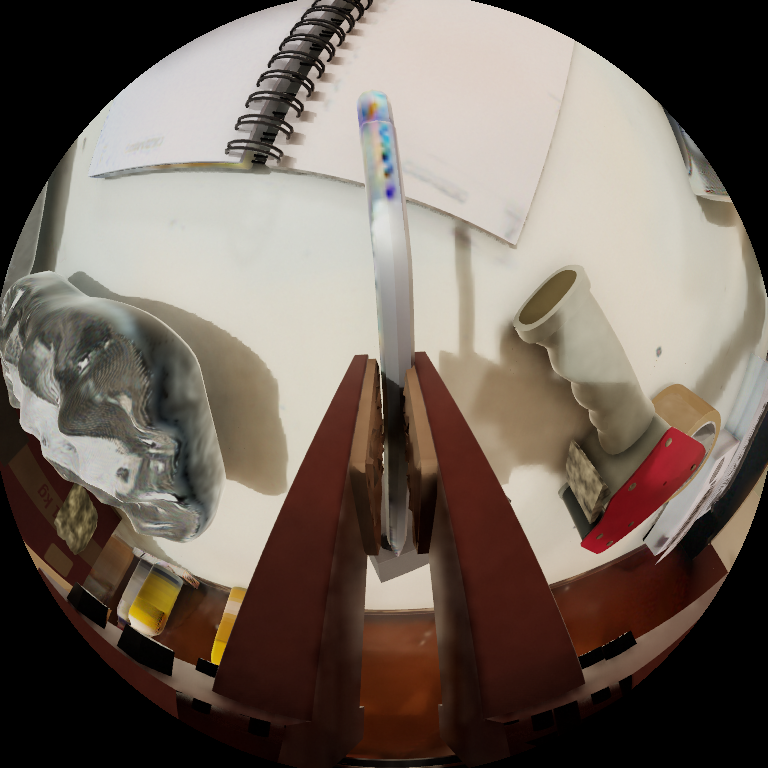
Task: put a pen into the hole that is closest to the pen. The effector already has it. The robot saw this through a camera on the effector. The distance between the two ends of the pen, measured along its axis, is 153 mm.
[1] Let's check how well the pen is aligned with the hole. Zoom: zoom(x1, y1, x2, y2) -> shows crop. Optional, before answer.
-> zoom(350, 500, 450, 600)
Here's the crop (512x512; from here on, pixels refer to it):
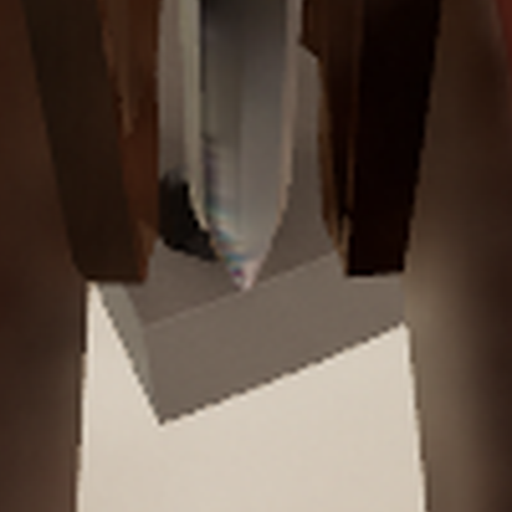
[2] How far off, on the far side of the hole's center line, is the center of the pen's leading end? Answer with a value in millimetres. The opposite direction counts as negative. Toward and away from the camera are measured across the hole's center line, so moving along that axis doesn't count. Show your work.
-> Leading end at (243, 283), hole at (212, 207)
Gap along the axis ≈ 1.0 mm
Pushed straight in, it lands at (244, 288)
Its miss has a component of 83.0 px closer to the camera
Scale that way ≈ 9.46 px/mm
Offset = 83.0 / 9.46 = 8.8 mm
=> -8.8
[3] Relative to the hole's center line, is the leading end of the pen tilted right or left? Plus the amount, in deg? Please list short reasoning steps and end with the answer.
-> Leading end at (243, 283)
30 mm back along its center line: (236, 89)
If it were straight, that would be at (234, 92)
The difference has a component of 1.9 px right
At about 14.45 px/mm, that's 1.9 / 14.45 = 0.1 mm
Its rear end leans asin(0.1 / 30) = 0° that way
=> 0°
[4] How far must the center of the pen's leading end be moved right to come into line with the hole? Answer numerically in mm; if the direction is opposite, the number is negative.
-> -2.3
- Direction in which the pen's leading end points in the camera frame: [0.05, 0.90, 0.44]
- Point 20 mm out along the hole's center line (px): (202, 83)
